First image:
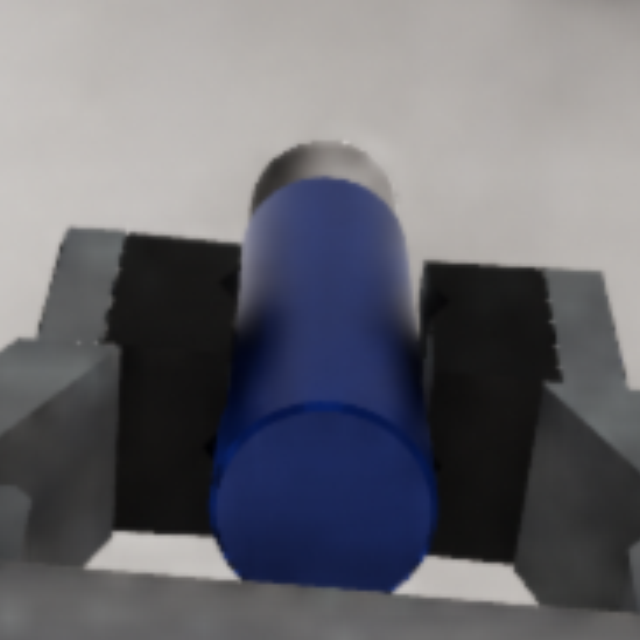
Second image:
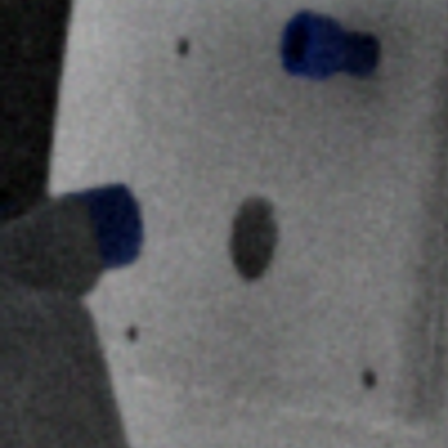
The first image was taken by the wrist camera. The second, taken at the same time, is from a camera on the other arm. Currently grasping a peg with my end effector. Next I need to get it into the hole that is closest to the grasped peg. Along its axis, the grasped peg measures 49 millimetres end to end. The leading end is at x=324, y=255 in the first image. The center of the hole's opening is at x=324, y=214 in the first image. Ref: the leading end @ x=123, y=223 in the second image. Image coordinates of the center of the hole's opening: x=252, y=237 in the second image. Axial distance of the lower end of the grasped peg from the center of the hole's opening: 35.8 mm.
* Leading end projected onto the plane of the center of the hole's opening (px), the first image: x=321, y=216
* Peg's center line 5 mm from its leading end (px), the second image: x=104, y=228
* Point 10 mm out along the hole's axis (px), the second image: x=217, y=233
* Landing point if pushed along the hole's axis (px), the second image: x=252, y=237
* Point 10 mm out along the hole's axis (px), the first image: x=325, y=224
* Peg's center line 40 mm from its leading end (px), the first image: x=323, y=450
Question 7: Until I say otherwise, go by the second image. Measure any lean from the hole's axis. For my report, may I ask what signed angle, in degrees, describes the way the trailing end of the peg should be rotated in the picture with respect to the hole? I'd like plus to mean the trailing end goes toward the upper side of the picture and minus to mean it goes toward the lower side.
+14°
